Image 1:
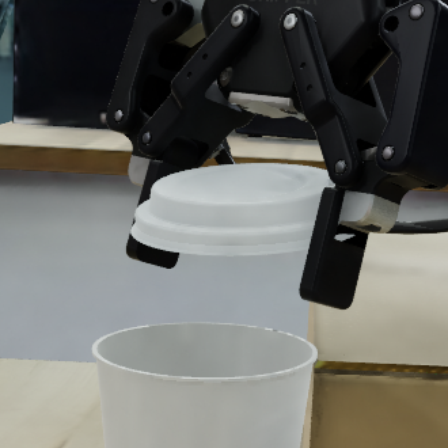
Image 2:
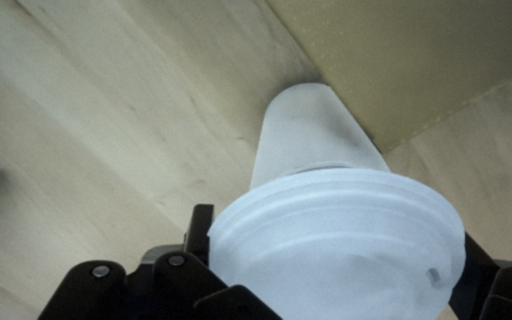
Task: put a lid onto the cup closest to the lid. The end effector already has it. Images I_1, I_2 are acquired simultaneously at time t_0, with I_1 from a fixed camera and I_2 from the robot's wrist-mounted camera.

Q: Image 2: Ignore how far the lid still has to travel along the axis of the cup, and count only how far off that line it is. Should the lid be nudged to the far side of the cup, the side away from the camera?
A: Yes
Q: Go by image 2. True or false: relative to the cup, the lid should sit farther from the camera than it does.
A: True
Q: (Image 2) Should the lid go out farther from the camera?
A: Yes
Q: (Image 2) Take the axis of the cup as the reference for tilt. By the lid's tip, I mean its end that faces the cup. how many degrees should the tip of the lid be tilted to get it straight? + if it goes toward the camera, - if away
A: -6°
